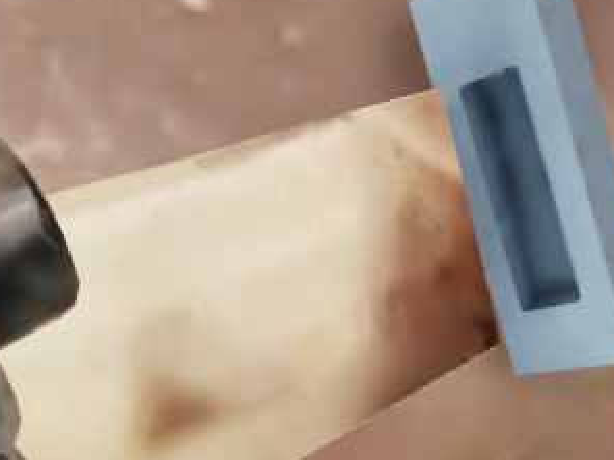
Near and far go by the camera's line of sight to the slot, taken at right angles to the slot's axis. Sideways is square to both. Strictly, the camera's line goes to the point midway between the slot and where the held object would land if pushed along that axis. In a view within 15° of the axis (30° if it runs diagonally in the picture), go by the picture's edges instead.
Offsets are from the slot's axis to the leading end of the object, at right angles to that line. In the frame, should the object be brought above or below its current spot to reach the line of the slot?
Below

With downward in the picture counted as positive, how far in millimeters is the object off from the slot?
-2 mm

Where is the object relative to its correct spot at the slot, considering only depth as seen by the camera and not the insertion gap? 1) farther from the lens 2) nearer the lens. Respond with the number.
1

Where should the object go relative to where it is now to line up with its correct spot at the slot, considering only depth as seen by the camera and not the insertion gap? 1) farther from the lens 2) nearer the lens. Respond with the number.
2

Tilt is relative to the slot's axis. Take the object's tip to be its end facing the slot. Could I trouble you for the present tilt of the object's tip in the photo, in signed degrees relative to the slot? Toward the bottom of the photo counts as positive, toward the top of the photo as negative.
+4°

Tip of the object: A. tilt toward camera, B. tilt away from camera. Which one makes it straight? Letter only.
B

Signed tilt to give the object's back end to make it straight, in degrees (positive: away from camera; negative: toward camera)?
-7°

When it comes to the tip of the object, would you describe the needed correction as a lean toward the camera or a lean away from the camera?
Away
